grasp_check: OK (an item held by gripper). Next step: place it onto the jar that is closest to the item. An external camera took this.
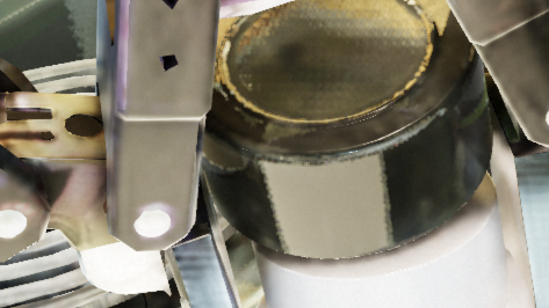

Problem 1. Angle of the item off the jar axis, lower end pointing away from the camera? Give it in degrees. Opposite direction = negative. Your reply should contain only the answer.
15
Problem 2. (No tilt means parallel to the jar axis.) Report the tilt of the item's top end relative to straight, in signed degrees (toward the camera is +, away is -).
+15°
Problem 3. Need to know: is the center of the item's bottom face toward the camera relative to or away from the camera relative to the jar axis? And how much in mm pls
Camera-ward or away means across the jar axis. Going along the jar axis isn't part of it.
Away, 4.3 mm
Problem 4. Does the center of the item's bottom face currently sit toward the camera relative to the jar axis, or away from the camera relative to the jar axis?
Away
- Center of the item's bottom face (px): (348, 149)
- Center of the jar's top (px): (372, 204)
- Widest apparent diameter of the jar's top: 249 px
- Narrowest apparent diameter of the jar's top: 129 px
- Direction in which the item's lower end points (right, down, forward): [0.11, 0.72, 0.68]
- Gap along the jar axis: 7.9 mm
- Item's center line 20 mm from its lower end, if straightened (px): (324, 33)
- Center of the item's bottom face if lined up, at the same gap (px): (363, 160)
